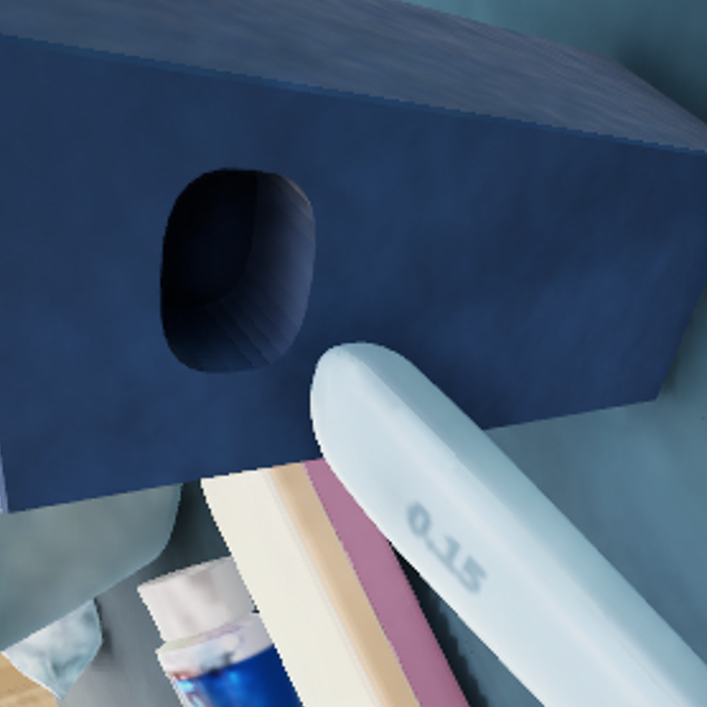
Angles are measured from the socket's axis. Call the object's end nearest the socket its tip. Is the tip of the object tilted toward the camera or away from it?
toward
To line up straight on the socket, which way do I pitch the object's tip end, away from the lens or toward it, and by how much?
Away from the lens, 13°
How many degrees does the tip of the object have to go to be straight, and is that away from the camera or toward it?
13°, away from the camera
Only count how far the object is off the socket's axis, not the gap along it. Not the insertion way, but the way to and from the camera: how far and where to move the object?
9.0 mm closer to the camera
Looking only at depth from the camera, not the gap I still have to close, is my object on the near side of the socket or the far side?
It's on the far side.
